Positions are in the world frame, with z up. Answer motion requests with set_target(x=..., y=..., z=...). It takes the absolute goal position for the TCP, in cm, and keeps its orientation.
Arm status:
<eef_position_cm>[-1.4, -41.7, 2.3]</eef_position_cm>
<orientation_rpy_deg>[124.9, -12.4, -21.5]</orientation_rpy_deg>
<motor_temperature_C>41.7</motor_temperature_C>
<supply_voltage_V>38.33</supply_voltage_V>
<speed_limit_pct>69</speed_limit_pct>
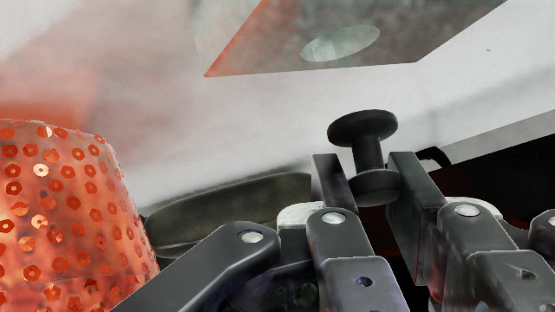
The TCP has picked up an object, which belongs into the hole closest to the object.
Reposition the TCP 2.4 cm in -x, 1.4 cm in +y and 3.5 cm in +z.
set_target(x=-3.8, y=-40.3, z=5.8)
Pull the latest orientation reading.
[124.9, -12.4, -21.5]
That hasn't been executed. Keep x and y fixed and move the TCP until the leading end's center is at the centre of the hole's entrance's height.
set_target(x=-1.4, y=-41.7, z=-0.1)
